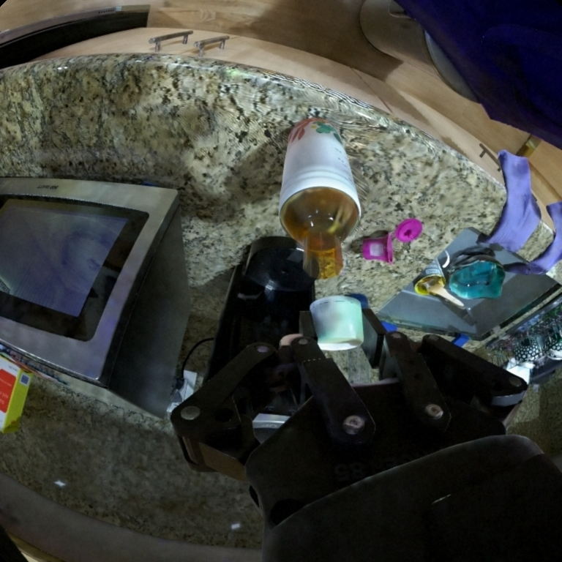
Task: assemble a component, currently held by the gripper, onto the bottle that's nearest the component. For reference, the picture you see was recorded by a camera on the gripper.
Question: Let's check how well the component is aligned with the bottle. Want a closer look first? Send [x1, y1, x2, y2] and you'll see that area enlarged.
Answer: [250, 240, 390, 380]
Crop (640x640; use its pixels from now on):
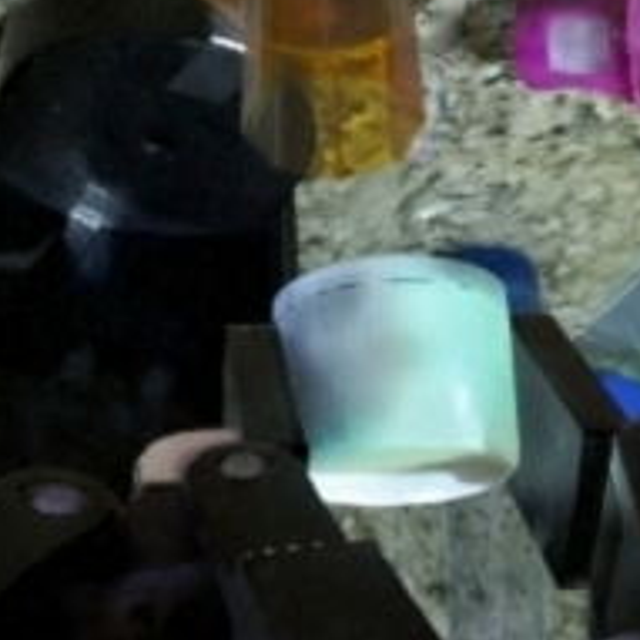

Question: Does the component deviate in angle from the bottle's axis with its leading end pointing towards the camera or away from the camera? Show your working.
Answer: If it were straight, the component would be seen about 59° from end-on
It's seen about 67° from end-on
Its back end leans 67 - 59 = 8° away from the camera, so its leading end points towards the camera
So: Towards

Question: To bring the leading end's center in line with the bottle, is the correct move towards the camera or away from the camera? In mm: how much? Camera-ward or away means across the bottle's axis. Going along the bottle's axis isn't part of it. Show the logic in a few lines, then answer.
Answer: Leading end at [389, 303], bottle at [333, 126]
Gap along the axis ≈ 27.5 mm
Pushed straight on, it lands at [380, 142]
Its miss has a component of 18.6 px away from the camera
Scale that way ≈ 4.25 px/mm
Offset = 18.6 / 4.25 = 4.4 mm
So: Towards, 4.4 mm

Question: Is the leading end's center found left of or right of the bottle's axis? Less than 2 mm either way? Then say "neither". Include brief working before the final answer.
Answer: Leading end at [389, 303], bottle at [333, 126]
Gap along the axis ≈ 27.5 mm
Pushed straight on, it lands at [380, 142]
Its miss has a component of 46.0 px right
Scale that way ≈ 6.79 px/mm
Offset = 46.0 / 6.79 = 6.8 mm
So: Right

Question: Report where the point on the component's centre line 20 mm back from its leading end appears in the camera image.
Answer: [394, 445]

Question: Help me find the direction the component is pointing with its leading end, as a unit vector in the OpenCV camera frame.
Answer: [0.04, -0.88, 0.47]
